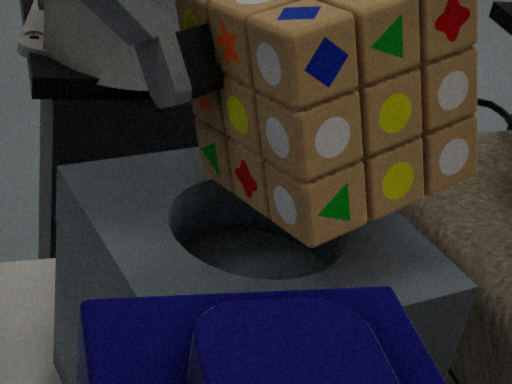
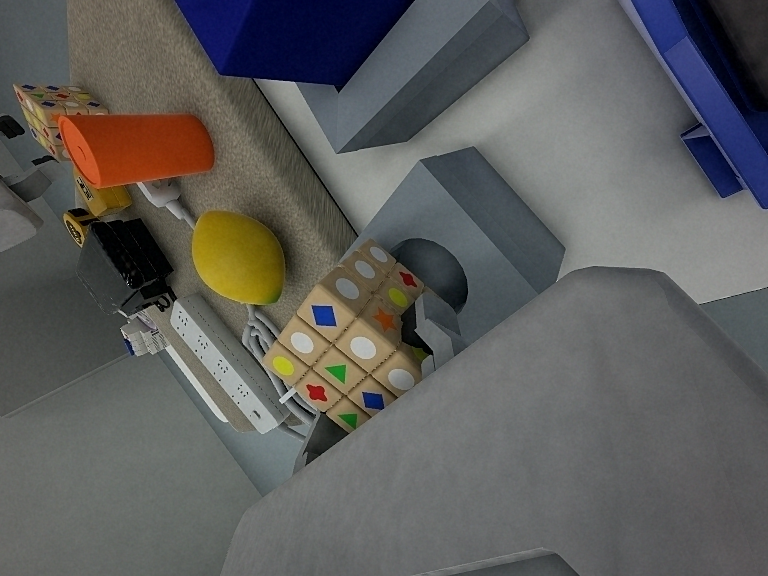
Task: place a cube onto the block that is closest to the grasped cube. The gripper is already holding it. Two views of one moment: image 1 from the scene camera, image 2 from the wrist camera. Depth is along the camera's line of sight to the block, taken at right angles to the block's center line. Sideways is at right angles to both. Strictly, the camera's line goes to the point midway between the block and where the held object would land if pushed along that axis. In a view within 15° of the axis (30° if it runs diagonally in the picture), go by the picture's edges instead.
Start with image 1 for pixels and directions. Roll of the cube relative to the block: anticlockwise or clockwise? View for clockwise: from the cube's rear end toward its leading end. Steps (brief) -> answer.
Across its leading end, its midline runs from [251, 210] to [411, 143]
Matched to the block, that would run from [247, 207] to [415, 145]
So it's rolled about 4° anticlockwise
So: Anticlockwise

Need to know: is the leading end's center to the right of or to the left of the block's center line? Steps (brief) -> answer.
Leading end at [335, 175], block at [258, 223]
Gap along the axis ≈ 17.0 mm
Pushed straight on, it lands at [324, 224]
Its miss has a component of 65.0 px to the right
Scale that way ≈ 3.4 px/mm
Offset = 65.0 / 3.4 = 19.1 mm
So: Right

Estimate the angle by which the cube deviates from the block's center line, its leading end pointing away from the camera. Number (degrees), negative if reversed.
-1

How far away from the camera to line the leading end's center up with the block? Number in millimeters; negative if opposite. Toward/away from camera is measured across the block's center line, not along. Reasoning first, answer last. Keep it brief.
Image 1: leading end at [335, 175], block at [258, 223]
Image 2: leading end at [381, 304], block at [422, 283]
Let g be the gap along the axis, d the offset away from image 1's camera, and s the offset to the right in image 1
s ≈ 19.1 mm
In image 1 it looks 17.3 mm out along the axis: 0.83 g + 0.55 d - 0.02 s = 17.3
In image 2 it looks -7.1 mm across the axis (down is positive): 0.77 d - 0.63 s = -7.1
Solving: g = 17.1 mm, d = 6.4 mm
So: -6.4

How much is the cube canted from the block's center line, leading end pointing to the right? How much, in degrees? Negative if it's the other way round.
15

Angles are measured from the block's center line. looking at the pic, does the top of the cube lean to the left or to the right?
left
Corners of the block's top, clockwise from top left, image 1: [56, 165], [312, 131], [479, 287], [176, 364]
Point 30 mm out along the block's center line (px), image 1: [273, 133]
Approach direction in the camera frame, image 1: [-0.14, 0.84, 0.52]
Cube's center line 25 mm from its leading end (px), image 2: [365, 329]
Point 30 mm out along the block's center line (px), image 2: [395, 308]
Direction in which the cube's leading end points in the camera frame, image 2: [0.30, -0.44, 0.85]
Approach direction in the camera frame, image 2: [0.53, -0.43, 0.73]
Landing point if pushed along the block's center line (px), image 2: [396, 291]
